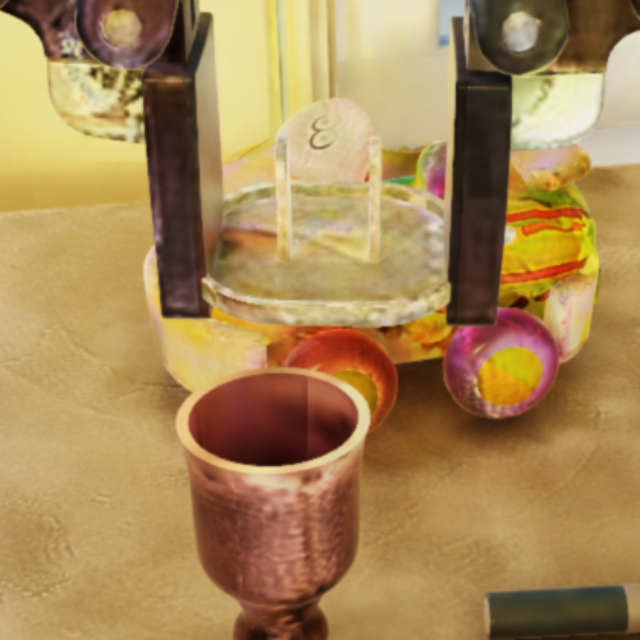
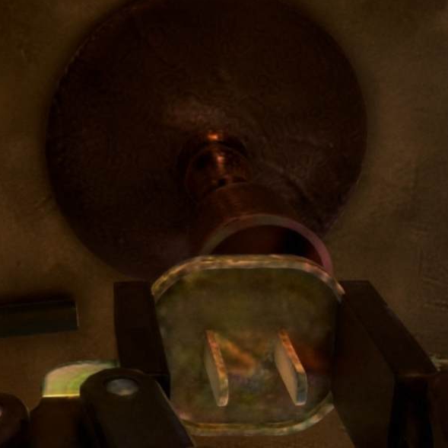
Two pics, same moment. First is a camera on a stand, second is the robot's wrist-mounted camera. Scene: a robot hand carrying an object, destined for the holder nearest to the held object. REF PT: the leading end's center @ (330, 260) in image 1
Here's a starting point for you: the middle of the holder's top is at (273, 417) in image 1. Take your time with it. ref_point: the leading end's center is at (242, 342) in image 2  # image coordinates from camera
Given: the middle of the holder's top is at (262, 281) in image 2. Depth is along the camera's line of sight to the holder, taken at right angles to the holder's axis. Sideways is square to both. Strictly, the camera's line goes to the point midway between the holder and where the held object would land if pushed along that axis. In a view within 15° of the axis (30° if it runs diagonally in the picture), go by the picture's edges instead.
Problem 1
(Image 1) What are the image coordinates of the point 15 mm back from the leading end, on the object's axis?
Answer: (328, 166)
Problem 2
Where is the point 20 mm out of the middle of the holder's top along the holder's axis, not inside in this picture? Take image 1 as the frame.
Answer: (268, 302)
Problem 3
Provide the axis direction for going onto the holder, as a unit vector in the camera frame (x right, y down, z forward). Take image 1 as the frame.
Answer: [-0.01, 0.86, 0.51]
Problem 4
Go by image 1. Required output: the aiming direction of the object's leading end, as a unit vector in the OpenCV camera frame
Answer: [-0.01, 0.82, 0.58]
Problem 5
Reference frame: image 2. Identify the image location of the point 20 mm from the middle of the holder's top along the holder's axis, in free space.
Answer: (282, 329)
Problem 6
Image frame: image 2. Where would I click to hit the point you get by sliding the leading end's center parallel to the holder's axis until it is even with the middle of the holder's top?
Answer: (218, 273)
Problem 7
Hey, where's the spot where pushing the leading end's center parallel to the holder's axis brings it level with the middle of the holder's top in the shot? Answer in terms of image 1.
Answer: (333, 425)
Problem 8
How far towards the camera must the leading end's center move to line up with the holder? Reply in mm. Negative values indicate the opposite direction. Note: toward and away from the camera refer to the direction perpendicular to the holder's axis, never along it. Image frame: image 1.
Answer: -2.7
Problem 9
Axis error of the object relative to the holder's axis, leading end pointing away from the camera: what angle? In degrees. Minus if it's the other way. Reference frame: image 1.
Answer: 4.7
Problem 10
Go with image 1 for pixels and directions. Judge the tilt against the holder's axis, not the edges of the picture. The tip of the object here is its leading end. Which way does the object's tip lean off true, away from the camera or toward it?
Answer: Away
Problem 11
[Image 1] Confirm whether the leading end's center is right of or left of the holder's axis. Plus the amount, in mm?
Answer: right, 9.0 mm
